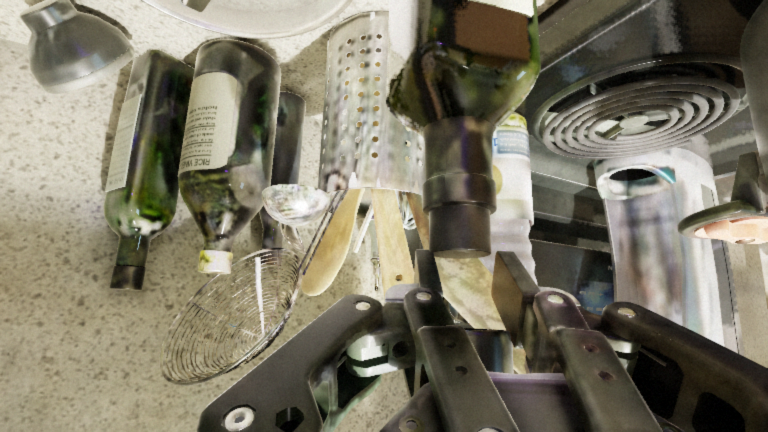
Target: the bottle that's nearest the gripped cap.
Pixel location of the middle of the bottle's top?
(459, 254)
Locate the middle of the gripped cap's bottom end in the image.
(469, 329)
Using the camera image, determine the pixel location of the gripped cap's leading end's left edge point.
(429, 327)
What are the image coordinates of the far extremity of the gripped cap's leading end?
(469, 328)
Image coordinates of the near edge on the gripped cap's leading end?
(469, 330)
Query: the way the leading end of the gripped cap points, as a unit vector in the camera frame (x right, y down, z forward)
[0.03, -0.97, 0.24]
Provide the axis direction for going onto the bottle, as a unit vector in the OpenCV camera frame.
[0.03, -0.97, 0.24]
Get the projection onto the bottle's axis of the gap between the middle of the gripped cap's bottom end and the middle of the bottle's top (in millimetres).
28.7
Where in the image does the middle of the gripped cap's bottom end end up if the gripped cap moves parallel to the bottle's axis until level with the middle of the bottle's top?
(467, 252)
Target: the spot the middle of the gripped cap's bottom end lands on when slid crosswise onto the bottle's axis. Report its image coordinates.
(461, 328)
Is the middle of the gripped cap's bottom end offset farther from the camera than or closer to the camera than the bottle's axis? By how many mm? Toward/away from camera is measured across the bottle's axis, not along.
Hard to tell from this view: somewhere between 14.0 mm closer and 3.0 mm closer. A closer look or another angle would help.
